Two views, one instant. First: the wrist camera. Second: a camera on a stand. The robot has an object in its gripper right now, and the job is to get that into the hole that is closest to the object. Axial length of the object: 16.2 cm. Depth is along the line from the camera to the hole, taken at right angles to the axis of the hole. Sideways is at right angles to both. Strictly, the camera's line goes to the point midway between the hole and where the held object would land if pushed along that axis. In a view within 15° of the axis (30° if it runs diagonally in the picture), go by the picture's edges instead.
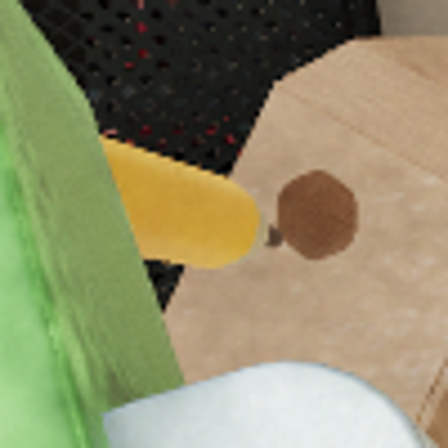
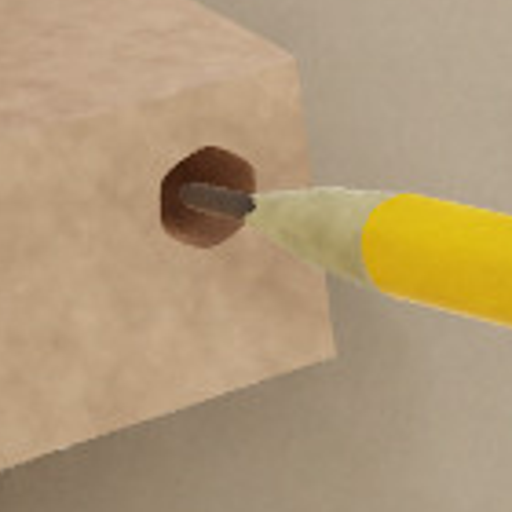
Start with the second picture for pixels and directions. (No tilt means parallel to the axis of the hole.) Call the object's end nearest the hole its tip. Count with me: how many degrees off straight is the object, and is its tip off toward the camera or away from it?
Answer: 4 degrees, toward the camera.

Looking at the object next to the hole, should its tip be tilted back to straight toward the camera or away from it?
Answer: Its tip should be tilted back away from the camera.

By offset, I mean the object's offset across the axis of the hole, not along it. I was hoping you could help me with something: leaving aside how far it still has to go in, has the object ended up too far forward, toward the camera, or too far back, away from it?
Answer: forward

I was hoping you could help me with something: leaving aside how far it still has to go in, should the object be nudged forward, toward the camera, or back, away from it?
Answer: back

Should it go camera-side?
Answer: No.

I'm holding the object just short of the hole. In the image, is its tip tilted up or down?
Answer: Down

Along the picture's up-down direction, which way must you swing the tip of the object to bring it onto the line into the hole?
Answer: Upward
